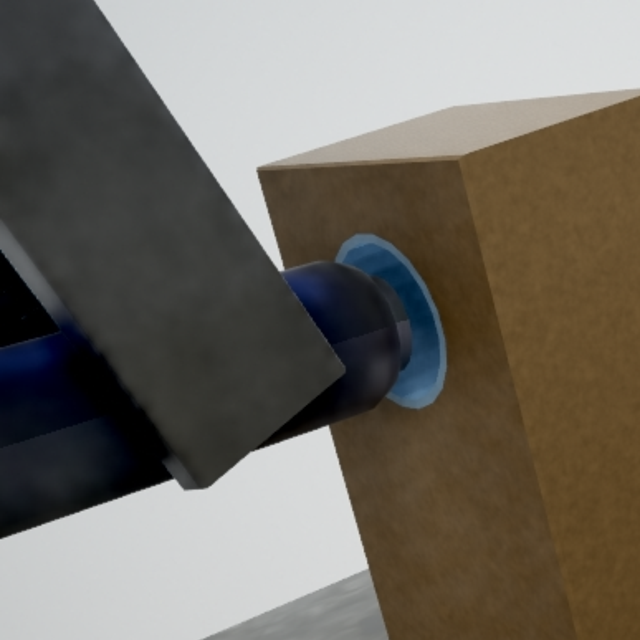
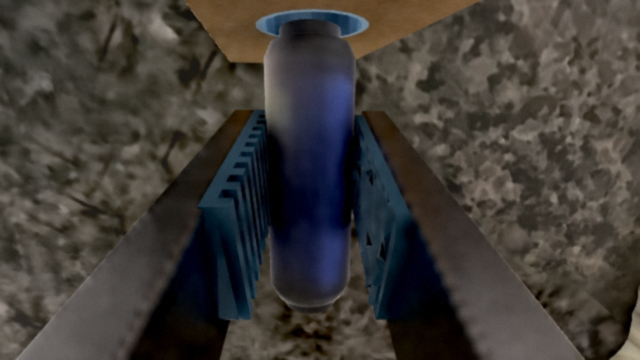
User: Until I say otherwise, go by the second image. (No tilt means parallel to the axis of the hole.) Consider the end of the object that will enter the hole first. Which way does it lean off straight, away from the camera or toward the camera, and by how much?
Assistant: Away from the camera, 4°
